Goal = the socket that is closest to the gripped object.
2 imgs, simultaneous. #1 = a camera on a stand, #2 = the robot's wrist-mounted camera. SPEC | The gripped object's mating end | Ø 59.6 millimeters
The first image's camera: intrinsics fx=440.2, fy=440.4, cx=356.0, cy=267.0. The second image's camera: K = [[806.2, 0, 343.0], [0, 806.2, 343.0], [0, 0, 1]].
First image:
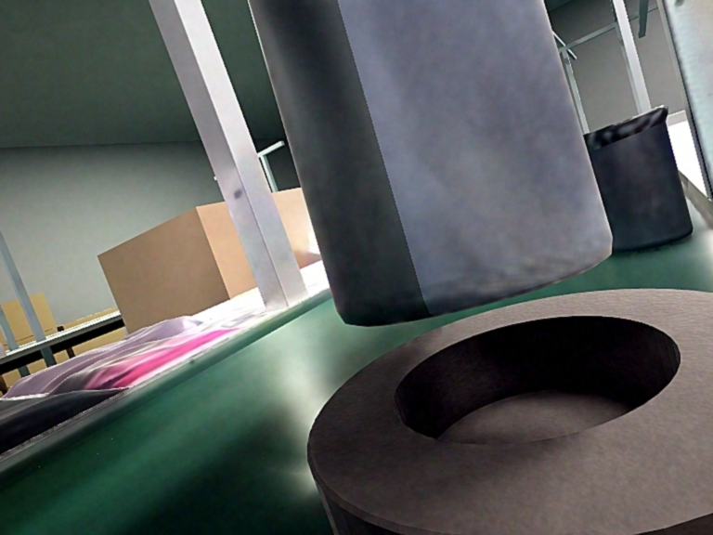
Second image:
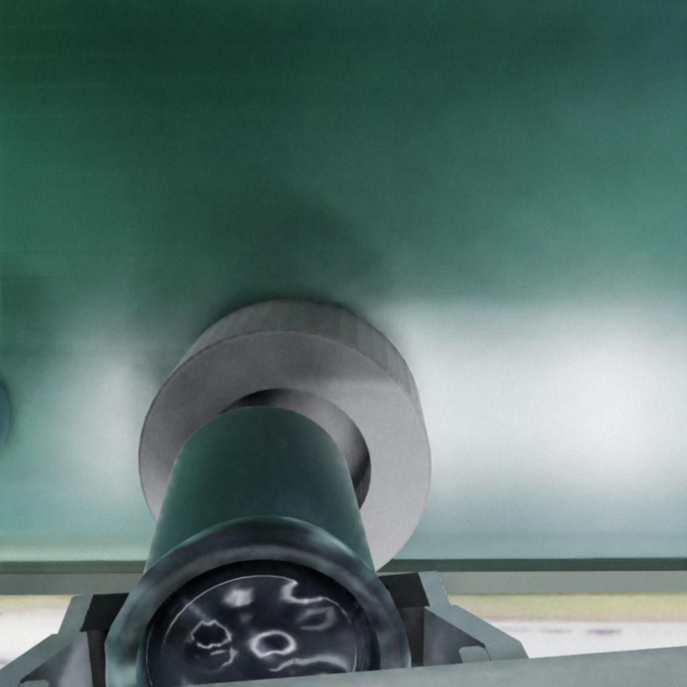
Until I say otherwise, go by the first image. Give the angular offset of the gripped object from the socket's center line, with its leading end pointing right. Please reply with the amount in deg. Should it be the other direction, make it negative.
-1

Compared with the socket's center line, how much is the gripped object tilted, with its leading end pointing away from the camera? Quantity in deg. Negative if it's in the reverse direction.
-7

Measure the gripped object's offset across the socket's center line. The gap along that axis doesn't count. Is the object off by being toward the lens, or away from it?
Toward the lens, 4 mm.

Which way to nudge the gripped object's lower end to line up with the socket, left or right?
Right

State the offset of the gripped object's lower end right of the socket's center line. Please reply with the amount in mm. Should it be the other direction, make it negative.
-6
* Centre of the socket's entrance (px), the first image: [519, 366]
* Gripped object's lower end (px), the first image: [469, 291]
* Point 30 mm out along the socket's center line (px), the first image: [482, 245]
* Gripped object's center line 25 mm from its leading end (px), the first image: [438, 184]
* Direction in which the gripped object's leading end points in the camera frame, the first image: [0.28, 0.96, -0.01]
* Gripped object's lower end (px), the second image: [260, 486]
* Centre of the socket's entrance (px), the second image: [284, 470]
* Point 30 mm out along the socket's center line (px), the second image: [276, 509]
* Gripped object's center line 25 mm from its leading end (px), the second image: [260, 521]
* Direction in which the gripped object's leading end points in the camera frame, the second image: [-0.10, -0.25, 0.96]
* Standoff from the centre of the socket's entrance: 22 mm
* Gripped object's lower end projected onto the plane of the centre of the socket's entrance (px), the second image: [267, 460]
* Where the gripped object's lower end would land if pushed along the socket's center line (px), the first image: [496, 379]

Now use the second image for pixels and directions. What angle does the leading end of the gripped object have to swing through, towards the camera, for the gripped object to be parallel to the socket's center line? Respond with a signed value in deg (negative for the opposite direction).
+3

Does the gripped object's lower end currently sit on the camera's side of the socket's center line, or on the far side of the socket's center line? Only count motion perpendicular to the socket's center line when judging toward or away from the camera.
Camera's side

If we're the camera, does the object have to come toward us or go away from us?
away from us
